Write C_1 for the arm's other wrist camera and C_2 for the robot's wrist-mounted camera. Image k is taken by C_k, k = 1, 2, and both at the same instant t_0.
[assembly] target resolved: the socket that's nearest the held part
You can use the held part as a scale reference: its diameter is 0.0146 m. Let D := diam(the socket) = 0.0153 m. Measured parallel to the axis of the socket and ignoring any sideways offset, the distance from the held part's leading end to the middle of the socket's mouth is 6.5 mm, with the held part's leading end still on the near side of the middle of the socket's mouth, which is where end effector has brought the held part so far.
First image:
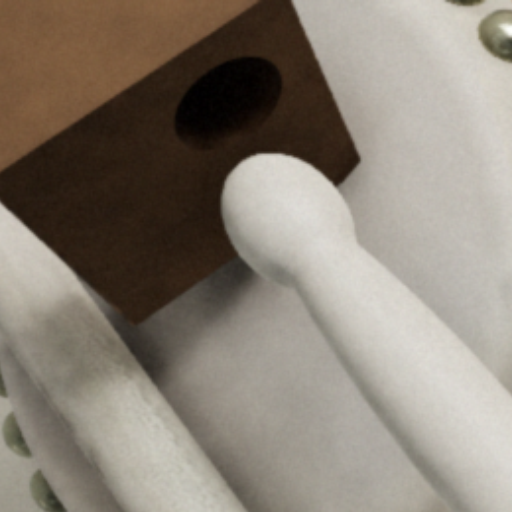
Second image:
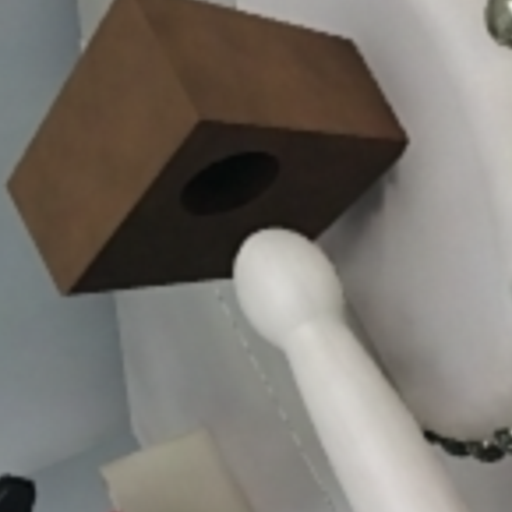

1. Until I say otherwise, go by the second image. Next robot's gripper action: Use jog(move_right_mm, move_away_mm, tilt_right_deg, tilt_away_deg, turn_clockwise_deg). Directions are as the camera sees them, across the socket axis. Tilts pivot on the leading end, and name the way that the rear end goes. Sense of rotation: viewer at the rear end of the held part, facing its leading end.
jog(0.0, -5.0, -1, 1, 0)

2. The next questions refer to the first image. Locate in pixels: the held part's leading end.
[244, 169]

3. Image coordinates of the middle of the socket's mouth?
[229, 104]

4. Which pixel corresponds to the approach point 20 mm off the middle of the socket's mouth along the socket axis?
[319, 215]

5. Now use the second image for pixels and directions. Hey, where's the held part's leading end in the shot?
[258, 235]

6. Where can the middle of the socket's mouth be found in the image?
[231, 184]

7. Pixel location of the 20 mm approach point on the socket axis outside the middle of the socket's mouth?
[295, 304]

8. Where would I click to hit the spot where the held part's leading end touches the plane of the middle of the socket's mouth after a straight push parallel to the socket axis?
[238, 198]

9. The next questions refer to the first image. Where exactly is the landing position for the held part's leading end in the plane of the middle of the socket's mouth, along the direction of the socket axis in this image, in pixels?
[216, 134]
